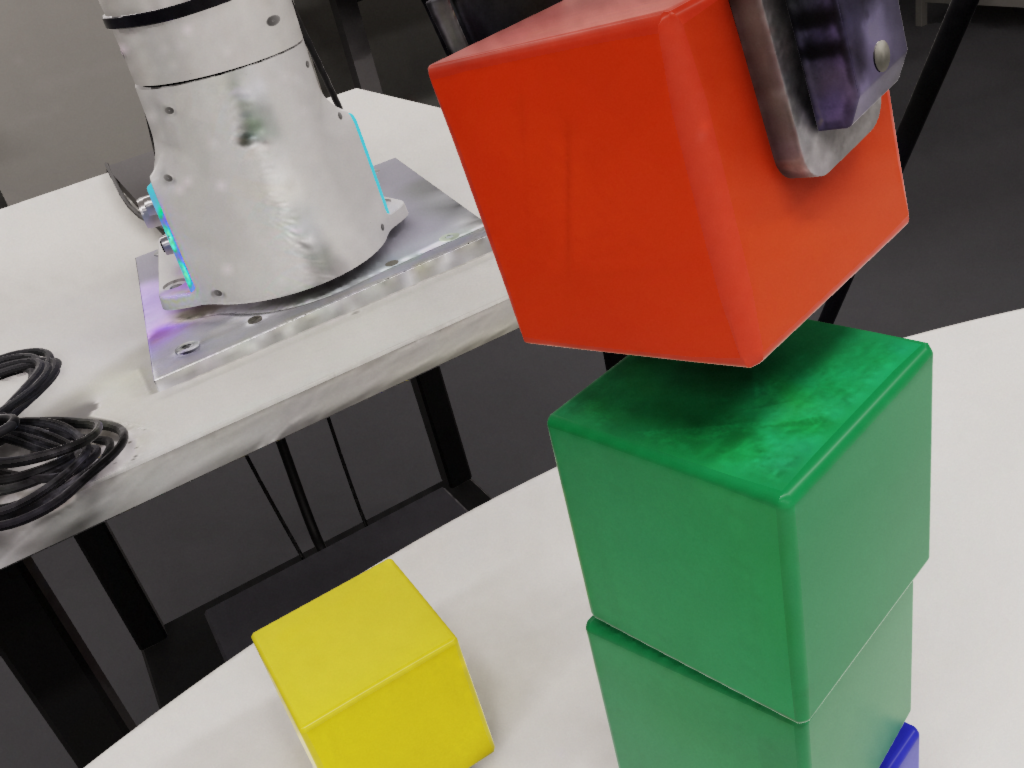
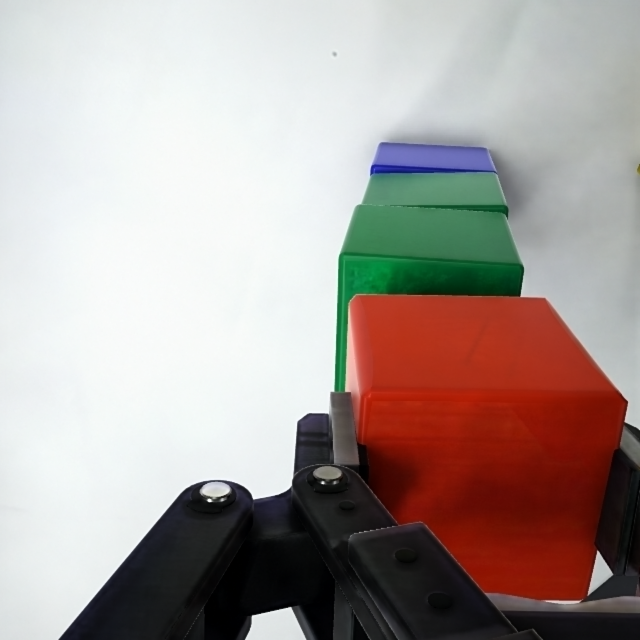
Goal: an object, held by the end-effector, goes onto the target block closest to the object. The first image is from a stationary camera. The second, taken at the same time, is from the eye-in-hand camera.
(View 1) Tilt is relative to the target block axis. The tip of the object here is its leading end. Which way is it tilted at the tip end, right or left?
right
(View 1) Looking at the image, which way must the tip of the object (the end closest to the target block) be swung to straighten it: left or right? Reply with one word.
left
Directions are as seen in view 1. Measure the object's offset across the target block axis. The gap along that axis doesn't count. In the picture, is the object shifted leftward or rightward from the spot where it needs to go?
It's shifted leftward.
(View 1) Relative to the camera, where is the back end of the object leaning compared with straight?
Away from the camera
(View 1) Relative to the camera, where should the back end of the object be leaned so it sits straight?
Toward the camera
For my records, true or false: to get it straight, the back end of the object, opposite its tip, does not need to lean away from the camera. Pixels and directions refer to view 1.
True
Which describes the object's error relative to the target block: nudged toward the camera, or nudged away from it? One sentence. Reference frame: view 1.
It's nudged away from the camera.
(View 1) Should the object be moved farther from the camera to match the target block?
No
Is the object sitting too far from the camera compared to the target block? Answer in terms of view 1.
Yes
